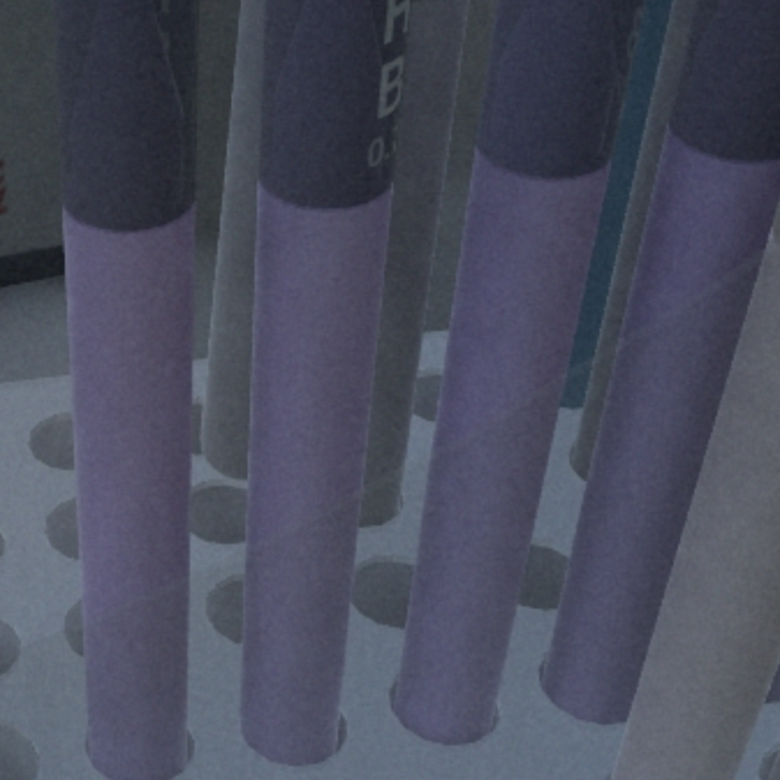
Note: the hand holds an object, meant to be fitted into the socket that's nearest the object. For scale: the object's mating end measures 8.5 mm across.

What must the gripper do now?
Tilt the object's rear end 3 degrees left and 8 degrees away from the camera, pivoting on its leading end. Move the object 1.5 mm left and 0.6 mm towards the camera. Then slide it straight in.
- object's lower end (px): (242, 452)
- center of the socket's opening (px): (225, 510)
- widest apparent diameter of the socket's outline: 95 px
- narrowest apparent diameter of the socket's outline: 65 px
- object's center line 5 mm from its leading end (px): (246, 420)
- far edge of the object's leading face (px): (243, 420)
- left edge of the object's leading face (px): (199, 449)
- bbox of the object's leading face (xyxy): [199, 420, 285, 486]
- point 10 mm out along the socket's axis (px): (227, 436)
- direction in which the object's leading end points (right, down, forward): [0.02, 0.67, 0.74]
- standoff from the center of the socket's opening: 7.4 mm
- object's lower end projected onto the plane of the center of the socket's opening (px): (239, 507)
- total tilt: 9 degrees
